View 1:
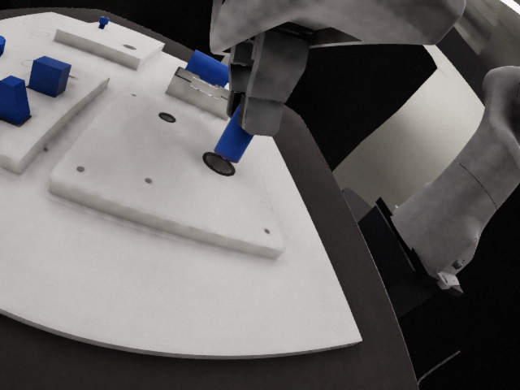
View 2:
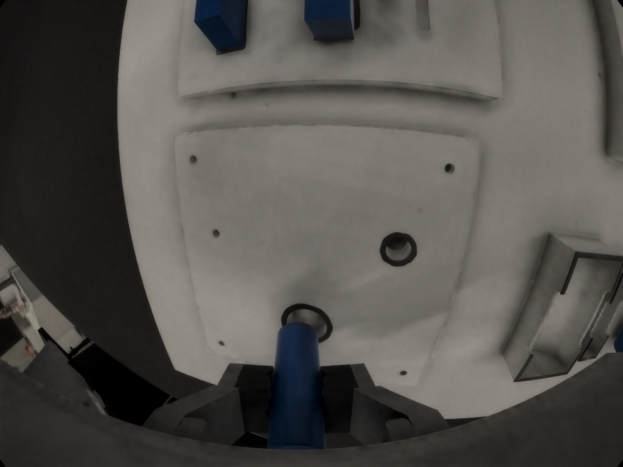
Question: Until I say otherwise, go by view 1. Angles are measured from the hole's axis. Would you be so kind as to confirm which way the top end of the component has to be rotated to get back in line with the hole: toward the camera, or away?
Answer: Toward
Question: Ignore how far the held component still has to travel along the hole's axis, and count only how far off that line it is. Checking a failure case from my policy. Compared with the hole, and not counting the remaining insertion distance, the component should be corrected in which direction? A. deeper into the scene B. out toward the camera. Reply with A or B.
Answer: A
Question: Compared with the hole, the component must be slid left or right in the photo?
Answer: Left
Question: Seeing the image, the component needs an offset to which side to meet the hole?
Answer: The left
